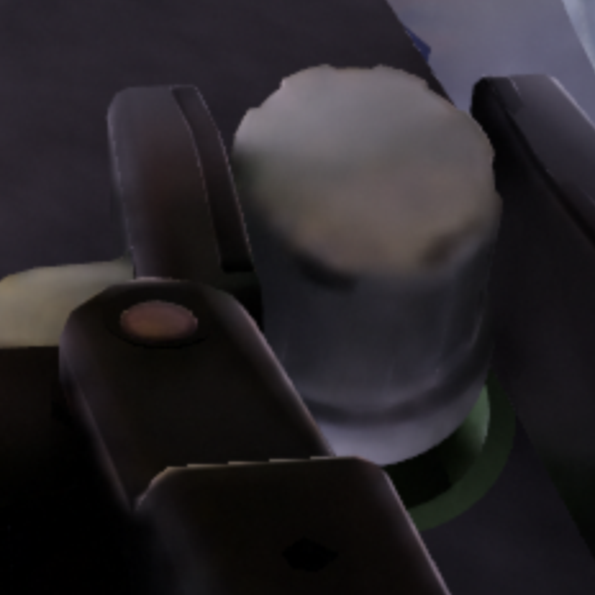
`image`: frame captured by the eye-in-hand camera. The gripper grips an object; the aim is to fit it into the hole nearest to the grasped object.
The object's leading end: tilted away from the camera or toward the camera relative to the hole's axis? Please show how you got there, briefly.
Leading end at (335, 327)
20 mm back along its center line: (361, 201)
If it were straight, that would be at (374, 148)
The difference has a component of 46.9 px toward the camera
At about 8.77 px/mm, that's 46.9 / 8.77 = 5.3 mm
Its back end leans asin(5.3 / 20) = 15° that way, so its leading end points away from the camera
Final answer: Away
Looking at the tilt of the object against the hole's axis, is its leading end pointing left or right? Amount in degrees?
0 degrees
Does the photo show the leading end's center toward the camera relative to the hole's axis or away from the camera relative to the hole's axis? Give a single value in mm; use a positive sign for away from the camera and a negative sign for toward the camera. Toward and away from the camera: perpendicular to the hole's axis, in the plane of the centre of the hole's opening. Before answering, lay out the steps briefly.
Leading end at (335, 327), hole at (322, 379)
Gap along the axis ≈ 6.3 mm
Pushed straight in, it lands at (324, 378)
Its miss has a component of 0.6 px away from the camera
Scale that way ≈ 8.79 px/mm
Offset = 0.6 / 8.79 = 0.1 mm
Final answer: 0.1
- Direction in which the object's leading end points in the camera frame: [0.05, 0.61, 0.79]
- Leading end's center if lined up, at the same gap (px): (334, 327)
